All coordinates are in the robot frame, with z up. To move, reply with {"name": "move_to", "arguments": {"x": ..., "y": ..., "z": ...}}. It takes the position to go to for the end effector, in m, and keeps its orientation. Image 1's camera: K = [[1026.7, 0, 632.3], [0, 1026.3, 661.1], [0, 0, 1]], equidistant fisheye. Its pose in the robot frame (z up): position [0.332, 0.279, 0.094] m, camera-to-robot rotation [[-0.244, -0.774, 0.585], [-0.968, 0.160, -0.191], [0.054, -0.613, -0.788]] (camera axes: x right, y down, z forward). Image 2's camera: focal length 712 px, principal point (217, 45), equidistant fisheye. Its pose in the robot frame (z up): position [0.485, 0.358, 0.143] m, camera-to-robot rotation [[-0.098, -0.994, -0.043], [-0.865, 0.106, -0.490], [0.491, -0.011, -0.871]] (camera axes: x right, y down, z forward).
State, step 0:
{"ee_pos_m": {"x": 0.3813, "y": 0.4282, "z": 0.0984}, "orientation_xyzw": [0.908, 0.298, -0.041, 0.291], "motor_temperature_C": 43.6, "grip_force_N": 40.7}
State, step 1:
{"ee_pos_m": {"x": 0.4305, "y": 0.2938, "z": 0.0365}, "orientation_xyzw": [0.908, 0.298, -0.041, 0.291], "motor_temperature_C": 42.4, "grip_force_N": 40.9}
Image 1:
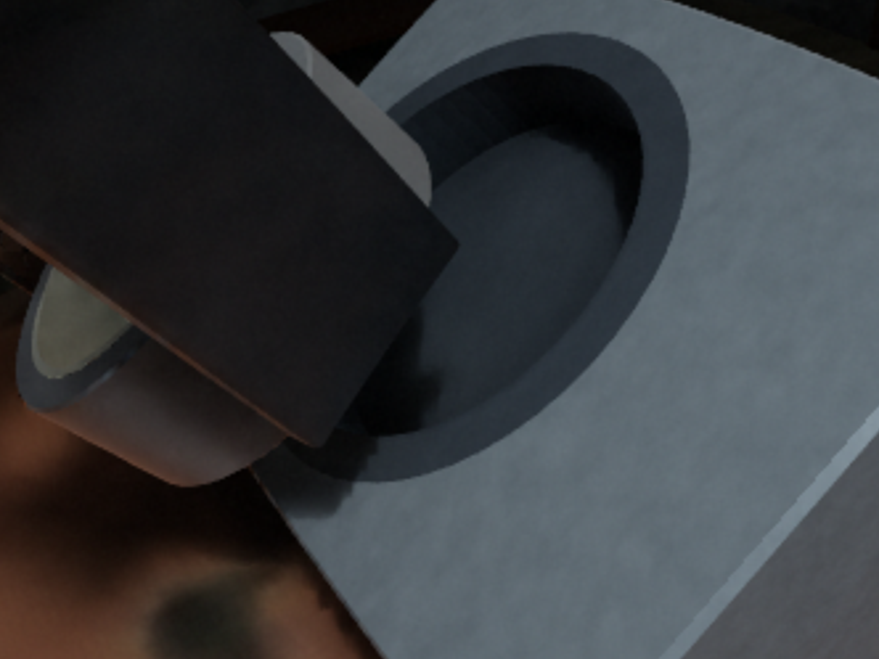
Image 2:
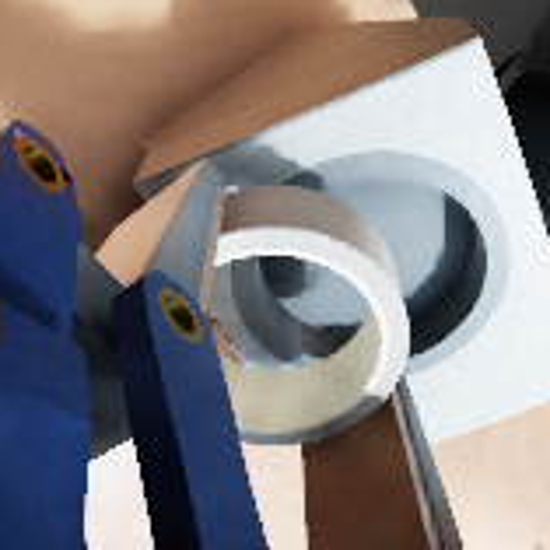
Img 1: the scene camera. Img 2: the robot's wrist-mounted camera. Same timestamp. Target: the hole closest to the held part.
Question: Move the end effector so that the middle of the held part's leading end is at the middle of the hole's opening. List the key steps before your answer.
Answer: Now at {"x": 0.4305, "y": 0.2938, "z": 0.0365}
Move by {"x": -0.0014, "y": -0.0196, "z": 0.0054}
x: 0.4305 - 0.0014 = 0.4291
y: 0.2938 - 0.0196 = 0.2742
z: 0.0365 + 0.0054 = 0.0419
So: {"name": "move_to", "arguments": {"x": 0.4291, "y": 0.2742, "z": 0.0419}}
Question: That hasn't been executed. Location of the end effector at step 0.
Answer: {"x": 0.3813, "y": 0.4282, "z": 0.0984}
